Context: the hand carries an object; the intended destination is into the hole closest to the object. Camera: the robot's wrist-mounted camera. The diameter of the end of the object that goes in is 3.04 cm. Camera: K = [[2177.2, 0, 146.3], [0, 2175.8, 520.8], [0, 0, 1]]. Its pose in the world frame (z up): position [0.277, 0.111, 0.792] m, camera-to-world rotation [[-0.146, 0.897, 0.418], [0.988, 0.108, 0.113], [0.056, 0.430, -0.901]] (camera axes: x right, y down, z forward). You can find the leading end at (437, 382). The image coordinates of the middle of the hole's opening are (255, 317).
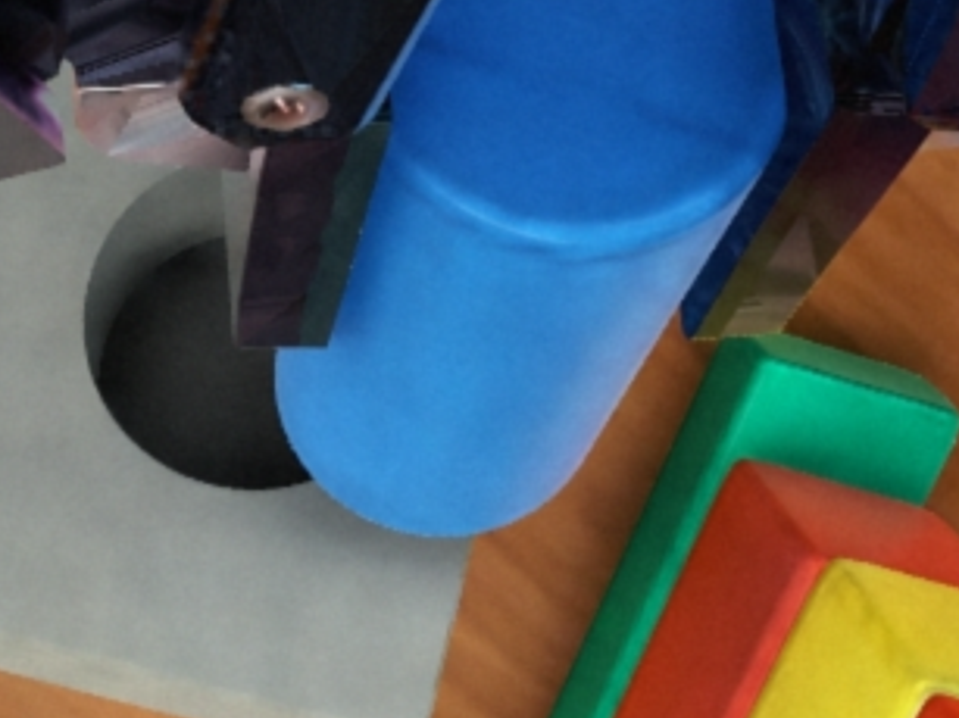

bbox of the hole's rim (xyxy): [83, 149, 429, 489]
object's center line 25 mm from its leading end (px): (483, 268)
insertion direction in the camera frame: [0.03, 0.17, 0.99]
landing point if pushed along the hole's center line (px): (433, 390)
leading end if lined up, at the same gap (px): (256, 307)

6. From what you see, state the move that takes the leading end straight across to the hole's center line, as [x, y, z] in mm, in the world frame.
[-3.2, -16.7, -5.4]

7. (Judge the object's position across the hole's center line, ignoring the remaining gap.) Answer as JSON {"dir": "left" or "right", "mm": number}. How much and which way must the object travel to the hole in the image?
{"dir": "left", "mm": 16}

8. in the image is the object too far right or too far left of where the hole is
too far right

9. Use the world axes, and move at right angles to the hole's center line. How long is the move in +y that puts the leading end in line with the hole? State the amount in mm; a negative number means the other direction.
-17

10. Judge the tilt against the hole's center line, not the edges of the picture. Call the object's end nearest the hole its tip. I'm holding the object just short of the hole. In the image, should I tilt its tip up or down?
Up

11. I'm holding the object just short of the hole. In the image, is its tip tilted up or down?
Down

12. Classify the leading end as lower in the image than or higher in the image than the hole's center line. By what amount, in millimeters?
7 mm lower

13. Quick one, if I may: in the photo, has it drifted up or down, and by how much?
Down, 7 mm

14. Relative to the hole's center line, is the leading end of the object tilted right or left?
left

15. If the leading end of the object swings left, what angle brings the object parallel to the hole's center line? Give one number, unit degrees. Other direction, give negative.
-3

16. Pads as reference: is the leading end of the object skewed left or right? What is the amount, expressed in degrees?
0°

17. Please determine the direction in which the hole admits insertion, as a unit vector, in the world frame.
[0.56, 0.16, -0.81]
